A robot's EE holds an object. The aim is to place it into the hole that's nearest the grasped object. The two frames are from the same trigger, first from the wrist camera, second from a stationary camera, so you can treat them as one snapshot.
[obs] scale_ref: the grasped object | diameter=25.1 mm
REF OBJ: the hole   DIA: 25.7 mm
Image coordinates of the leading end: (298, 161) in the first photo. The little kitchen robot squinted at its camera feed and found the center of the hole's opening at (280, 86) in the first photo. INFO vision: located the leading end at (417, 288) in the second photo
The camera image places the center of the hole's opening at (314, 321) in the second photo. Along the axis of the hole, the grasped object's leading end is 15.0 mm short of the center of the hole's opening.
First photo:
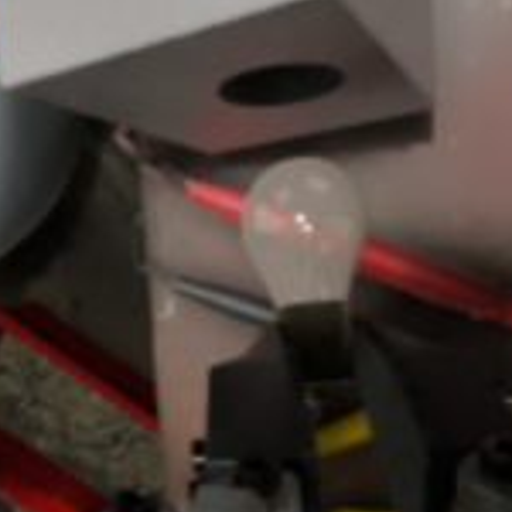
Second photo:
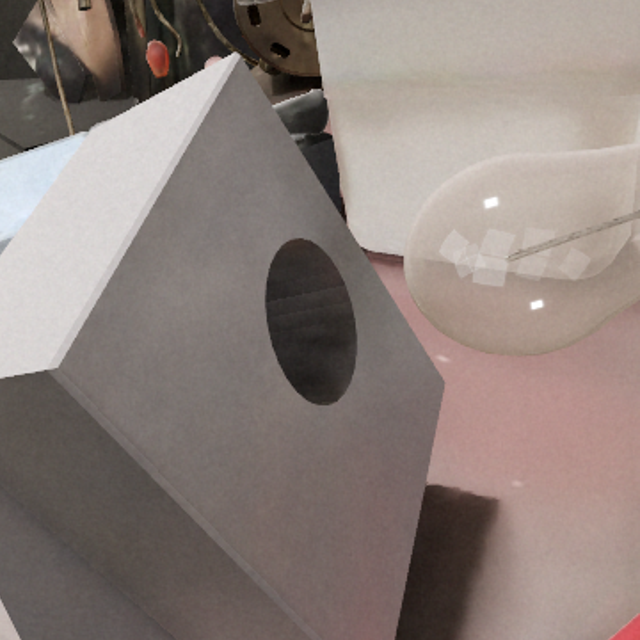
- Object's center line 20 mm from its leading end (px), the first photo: (307, 260)
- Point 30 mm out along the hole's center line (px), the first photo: (292, 238)
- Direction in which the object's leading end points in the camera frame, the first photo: [-0.09, -1.00, 0.03]
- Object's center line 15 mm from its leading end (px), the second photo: (536, 248)
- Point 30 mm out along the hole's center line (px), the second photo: (540, 280)
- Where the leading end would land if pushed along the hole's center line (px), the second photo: (318, 307)
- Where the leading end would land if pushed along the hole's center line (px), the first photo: (292, 83)

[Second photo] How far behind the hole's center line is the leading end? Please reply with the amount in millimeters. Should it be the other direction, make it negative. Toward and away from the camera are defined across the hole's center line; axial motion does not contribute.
2

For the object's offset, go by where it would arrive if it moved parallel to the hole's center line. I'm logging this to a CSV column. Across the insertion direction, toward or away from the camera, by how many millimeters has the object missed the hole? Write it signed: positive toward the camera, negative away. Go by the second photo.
-2

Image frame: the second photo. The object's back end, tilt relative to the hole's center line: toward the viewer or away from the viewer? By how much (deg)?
2° toward

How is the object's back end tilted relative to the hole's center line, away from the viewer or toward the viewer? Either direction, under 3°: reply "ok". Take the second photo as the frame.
ok

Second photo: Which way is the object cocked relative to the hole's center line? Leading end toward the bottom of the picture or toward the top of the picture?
Down

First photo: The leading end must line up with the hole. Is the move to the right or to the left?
Left

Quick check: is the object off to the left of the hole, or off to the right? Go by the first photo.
It's off to the right.
